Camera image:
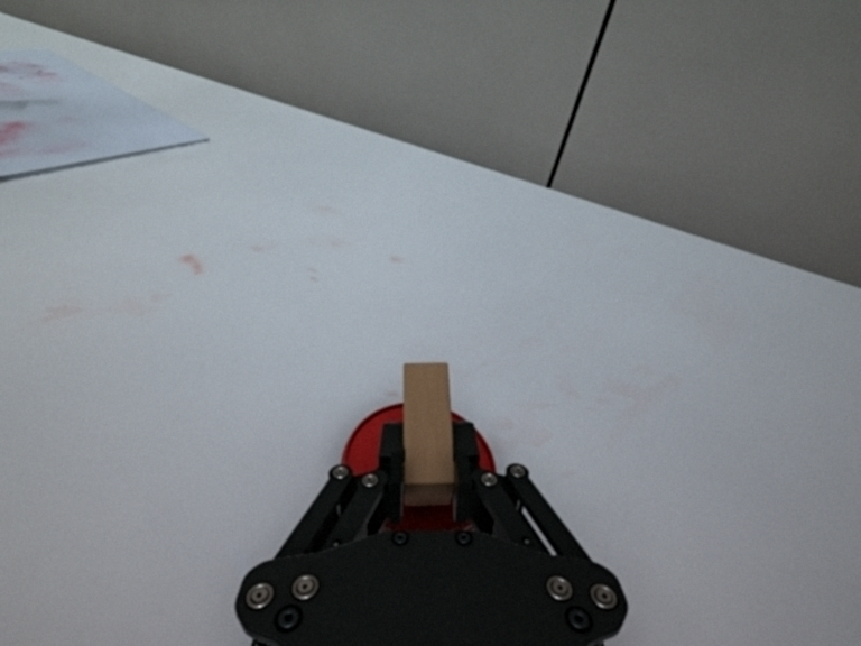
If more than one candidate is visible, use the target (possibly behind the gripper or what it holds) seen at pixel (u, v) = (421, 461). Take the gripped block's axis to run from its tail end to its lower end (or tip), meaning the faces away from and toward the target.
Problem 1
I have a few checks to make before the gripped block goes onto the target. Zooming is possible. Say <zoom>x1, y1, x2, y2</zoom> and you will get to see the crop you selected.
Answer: <zoom>270, 360, 550, 640</zoom>
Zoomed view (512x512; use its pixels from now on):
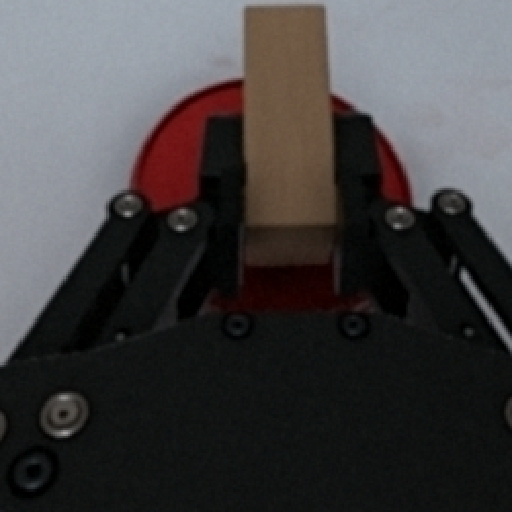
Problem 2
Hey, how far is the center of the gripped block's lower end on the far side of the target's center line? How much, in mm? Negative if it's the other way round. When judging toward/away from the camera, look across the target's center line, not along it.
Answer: 0.7
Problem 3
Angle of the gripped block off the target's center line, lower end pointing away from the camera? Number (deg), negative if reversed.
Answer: 18
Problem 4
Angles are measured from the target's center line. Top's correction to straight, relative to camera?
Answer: 18° away from the camera.
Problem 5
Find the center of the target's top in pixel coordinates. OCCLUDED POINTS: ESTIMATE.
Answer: [276, 185]
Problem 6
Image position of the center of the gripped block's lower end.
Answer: [283, 158]
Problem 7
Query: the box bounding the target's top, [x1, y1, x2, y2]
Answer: [132, 76, 413, 324]
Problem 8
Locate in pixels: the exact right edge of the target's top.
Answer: [413, 225]
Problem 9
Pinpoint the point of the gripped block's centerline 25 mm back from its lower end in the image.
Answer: [286, 115]
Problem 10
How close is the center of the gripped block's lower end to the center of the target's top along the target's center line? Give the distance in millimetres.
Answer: 9.2 mm
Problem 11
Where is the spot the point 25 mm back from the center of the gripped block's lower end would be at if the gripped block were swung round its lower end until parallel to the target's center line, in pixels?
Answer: [304, 84]
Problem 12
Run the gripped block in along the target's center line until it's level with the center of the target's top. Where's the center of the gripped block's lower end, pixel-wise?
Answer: [277, 182]
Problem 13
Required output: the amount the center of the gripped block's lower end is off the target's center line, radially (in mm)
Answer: 0.7 mm
